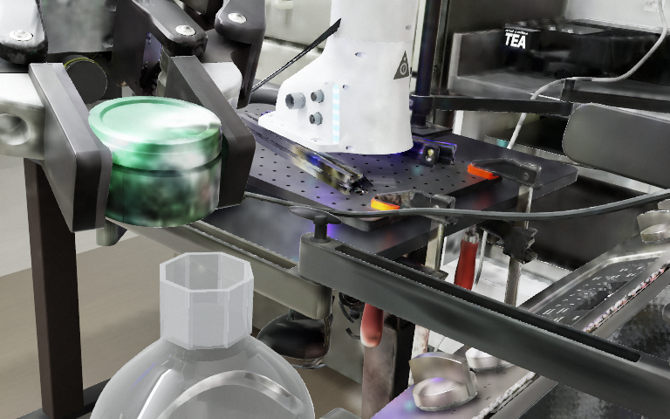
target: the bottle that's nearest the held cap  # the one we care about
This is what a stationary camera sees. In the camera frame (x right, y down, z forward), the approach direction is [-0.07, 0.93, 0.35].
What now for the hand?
Swing the held cap's top 3° left and 7° away from the camera, pivoting on its lower end. Shift the held cap 13 mm right and 6 mm away from the camera. Then guide it straight on.
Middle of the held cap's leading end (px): (153, 196)
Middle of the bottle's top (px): (206, 270)
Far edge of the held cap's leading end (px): (155, 169)
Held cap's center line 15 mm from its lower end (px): (156, 138)
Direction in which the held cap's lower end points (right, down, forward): [-0.14, 0.88, 0.45]
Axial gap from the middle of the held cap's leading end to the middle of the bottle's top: 23 mm
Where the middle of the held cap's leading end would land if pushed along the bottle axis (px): (155, 282)
